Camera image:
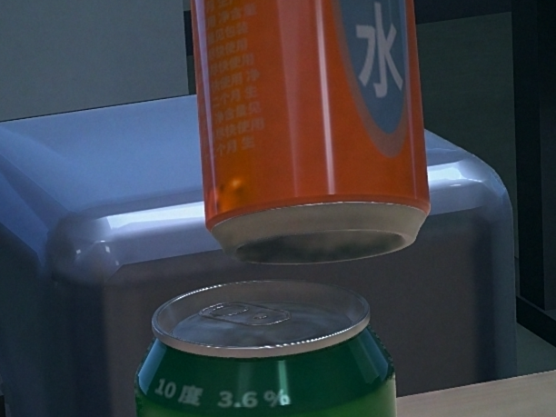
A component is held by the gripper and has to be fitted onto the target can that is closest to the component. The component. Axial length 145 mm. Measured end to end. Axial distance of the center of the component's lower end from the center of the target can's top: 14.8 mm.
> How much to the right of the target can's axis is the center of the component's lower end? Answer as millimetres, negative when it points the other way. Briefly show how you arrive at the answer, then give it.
Leading end at (320, 247), target can at (260, 311)
Gap along the axis ≈ 14.8 mm
Pushed straight on, it lands at (323, 303)
Its miss has a component of 63.1 px right
Scale that way ≈ 3.98 px/mm
Offset = 63.1 / 3.98 = 15.9 mm
So: 15.9

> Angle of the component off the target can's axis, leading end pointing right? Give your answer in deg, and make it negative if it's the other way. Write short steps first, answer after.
Leading end at (320, 247)
50 mm back along its center line: (305, 54)
If it were straight, that would be at (309, 52)
The difference has a component of 3.3 px left
At about 4.01 px/mm, that's 3.3 / 4.01 = 0.8 mm
Its tail end leans asin(0.8 / 50) = 1° that way, so its leading end points right
So: 1

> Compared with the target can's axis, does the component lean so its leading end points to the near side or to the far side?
Near side

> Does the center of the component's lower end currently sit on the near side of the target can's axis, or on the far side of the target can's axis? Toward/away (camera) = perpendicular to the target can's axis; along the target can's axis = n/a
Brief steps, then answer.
Leading end at (320, 247), target can at (260, 311)
Gap along the axis ≈ 14.8 mm
Pushed straight on, it lands at (323, 303)
Its miss has a component of 4.8 px to the far side
Scale that way ≈ 1.23 px/mm
Offset = 4.8 / 1.23 = 3.9 mm
So: Far side

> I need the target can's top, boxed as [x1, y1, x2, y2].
[151, 278, 369, 347]

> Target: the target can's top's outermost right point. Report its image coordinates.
(370, 305)

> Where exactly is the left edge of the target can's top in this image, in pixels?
(150, 317)

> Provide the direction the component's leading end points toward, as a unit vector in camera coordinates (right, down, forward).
[0.07, 0.98, -0.18]
